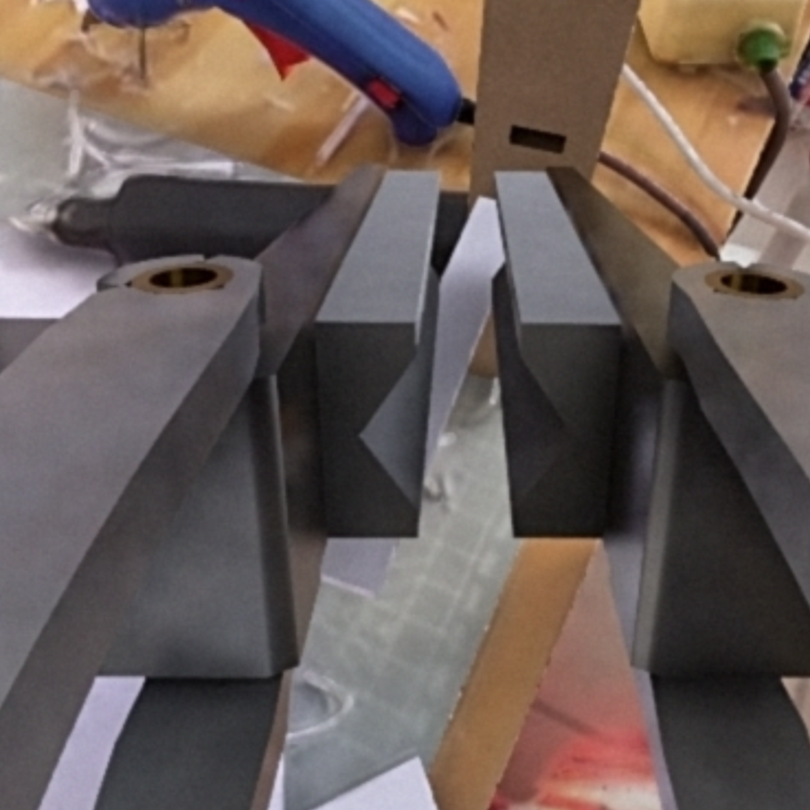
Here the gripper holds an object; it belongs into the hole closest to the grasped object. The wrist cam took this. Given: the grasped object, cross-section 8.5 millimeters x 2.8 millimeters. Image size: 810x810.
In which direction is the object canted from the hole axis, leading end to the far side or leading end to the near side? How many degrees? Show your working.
If it were straight, the object would be seen about 51° from end-on
It's seen about 48° from end-on
Its back end leans 51 - 48 = 3° to the near side, so its leading end points to the far side
=> Far side, 3 deg
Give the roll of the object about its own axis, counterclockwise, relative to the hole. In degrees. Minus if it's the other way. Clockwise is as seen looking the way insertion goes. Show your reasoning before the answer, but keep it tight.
Across its leading end, its midline runs from (478, 201) to (527, 214)
Matched to the hole, that would run from (478, 200) to (526, 214)
So it's rolled about 2° counterclockwise
=> 2
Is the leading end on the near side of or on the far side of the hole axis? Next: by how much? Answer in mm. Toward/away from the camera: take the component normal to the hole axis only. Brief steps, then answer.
Leading end at (502, 207), hole at (536, 139)
Gap along the axis ≈ 20.6 mm
Pushed straight in, it lands at (525, 120)
Its miss has a component of 15.7 px to the near side
Scale that way ≈ 3.96 px/mm
Offset = 15.7 / 3.96 = 4.0 mm
=> Near side, 4.0 mm
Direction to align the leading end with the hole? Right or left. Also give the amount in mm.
Right, 2.7 mm
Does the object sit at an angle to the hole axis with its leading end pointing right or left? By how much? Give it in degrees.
Right, 6 deg
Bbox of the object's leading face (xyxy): [477, 195, 527, 220]
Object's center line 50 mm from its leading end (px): (392, 469)
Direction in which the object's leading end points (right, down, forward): [0.31, -0.77, 0.57]
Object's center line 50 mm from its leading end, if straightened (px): (427, 489)
